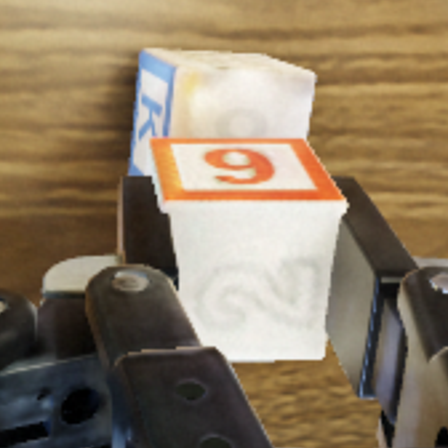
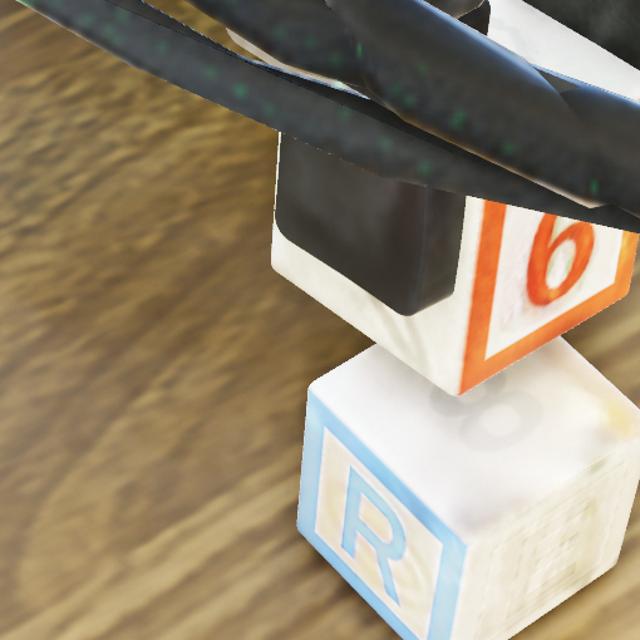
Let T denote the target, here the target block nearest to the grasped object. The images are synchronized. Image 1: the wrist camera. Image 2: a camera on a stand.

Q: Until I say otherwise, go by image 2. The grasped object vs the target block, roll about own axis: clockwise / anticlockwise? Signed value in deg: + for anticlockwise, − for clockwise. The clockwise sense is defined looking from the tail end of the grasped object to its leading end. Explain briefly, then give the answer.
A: Across its leading end, its midline runs from x=357, y=220 to x=547, y=349
Matched to the target block, that would run from x=363, y=217 to x=541, y=352
So it's rolled about 4° anticlockwise
Answer: 4

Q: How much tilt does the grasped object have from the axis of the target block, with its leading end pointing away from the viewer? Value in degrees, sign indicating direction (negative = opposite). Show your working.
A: If it were straight, the grasped object would be seen about 41° from end-on
It's seen about 53° from end-on
Its tail end leans 53 - 41 = 12° away from the viewer, so its leading end points toward the viewer
Answer: -12

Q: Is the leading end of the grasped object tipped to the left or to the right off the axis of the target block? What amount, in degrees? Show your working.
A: Leading end at x=450, y=283
10 mm back along its center line: x=458, y=212
If it were straight, that would be at x=457, y=224
The difference has a component of 0.1 px to the left
At about 8.99 px/mm, that's 0.1 / 8.99 = 0.0 mm
Its tail end leans asin(0.0 / 10) = 0° that way
Answer: 0°

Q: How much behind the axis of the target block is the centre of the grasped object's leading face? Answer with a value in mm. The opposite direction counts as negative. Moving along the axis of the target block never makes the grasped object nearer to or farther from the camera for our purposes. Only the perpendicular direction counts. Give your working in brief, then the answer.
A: Image 2: leading end at x=450, y=283, target block at x=482, y=401
Image 1: leading end at x=219, y=210, target block at x=238, y=143
Let g be the gap along the axis, d the offset away from image 2's camera, and s the offset to the right in image 2
s ≈ -5.4 mm
In image 2 it looks 12.9 mm out along the axis: 0.63 g + 0.78 d + 0.01 s = 12.9
In image 1 it looks 12.4 mm across the axis (down is positive): 0.97 d - 0.26 s = 12.4
Solving: g = 6.5 mm, d = 11.3 mm
Answer: 11.3
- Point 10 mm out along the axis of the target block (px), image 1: x=256, y=155
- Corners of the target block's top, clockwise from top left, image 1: x=174, y=65, x=318, y=72, x=298, y=214, x=160, y=212
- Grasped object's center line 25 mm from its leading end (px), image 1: x=241, y=272
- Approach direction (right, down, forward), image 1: [-0.19, -0.31, 0.93]
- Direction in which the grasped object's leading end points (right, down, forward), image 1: [-0.03, -0.43, 0.90]
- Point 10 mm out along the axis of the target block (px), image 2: x=490, y=345
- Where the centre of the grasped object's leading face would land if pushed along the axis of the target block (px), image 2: x=445, y=320
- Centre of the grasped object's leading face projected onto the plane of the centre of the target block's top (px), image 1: x=209, y=200

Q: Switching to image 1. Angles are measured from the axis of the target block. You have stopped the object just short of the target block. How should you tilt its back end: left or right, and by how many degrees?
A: Right, 9°

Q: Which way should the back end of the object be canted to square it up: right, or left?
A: It should be canted right.

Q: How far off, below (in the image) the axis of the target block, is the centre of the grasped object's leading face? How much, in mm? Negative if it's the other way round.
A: 11.3

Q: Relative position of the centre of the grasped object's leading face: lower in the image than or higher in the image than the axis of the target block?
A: Lower
